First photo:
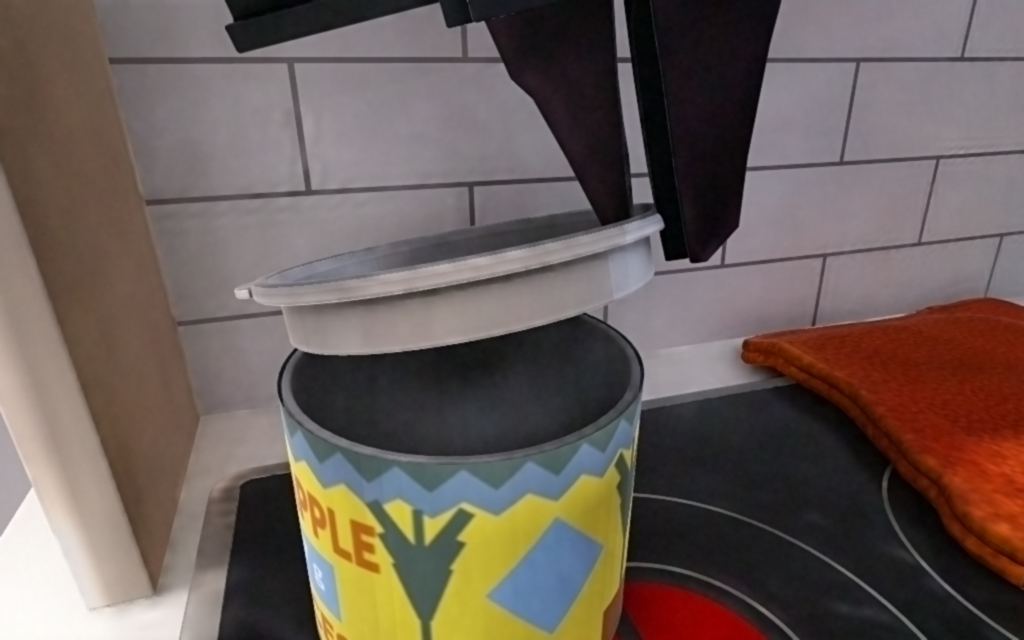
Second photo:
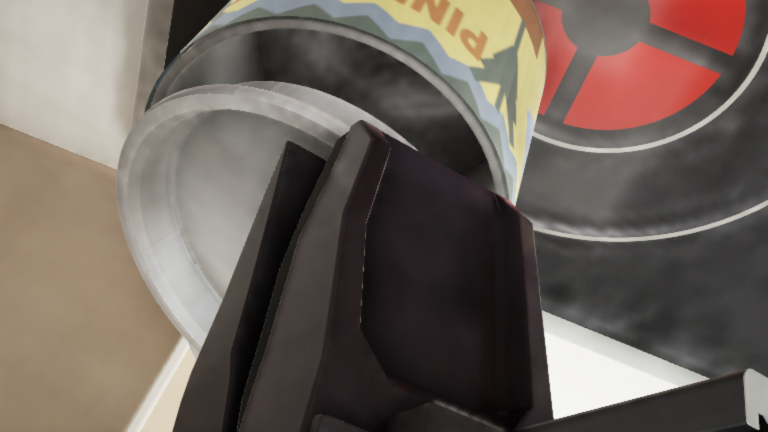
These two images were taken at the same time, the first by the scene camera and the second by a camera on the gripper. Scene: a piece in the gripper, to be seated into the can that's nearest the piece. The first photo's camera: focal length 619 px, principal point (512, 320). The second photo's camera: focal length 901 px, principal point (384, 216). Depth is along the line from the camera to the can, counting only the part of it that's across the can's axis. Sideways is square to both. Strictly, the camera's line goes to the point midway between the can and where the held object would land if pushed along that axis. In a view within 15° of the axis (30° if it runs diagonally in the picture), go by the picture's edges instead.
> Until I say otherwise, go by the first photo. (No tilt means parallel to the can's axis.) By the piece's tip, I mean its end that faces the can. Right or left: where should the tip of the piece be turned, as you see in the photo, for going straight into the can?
left

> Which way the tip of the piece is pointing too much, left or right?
It points too much to the right.

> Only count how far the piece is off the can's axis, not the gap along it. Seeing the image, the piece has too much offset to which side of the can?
The right

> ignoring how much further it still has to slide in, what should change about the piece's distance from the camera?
make it farther

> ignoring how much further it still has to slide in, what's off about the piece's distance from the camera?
it's too close

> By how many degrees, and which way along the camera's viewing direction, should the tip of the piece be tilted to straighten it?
12° away from the camera

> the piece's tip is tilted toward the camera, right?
yes
